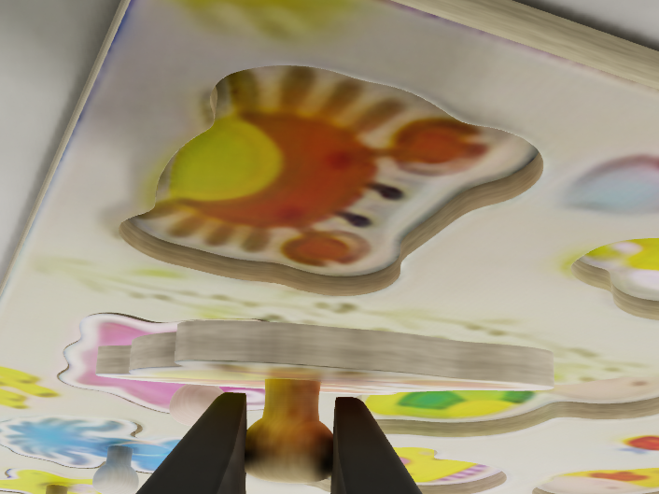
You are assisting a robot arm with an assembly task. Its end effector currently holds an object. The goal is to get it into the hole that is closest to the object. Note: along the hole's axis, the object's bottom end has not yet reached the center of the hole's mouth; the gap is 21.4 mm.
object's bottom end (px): [304, 351]
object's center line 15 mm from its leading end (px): [298, 478]
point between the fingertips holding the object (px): [290, 436]
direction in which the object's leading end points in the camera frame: [0.05, -0.96, 0.28]
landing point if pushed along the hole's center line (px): [314, 199]
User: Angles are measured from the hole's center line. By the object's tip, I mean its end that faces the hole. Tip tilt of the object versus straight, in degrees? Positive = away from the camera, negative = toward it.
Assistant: -15°
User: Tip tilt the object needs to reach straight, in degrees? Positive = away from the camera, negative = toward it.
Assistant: +15°
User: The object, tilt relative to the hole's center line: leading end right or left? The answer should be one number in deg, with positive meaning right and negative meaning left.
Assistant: -1
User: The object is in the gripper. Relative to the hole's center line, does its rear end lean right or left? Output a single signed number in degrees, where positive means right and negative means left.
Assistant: 1
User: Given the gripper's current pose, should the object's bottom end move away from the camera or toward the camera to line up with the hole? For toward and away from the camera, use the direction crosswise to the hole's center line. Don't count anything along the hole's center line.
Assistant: away
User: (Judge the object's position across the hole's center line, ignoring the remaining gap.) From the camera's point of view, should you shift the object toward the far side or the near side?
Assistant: The far side
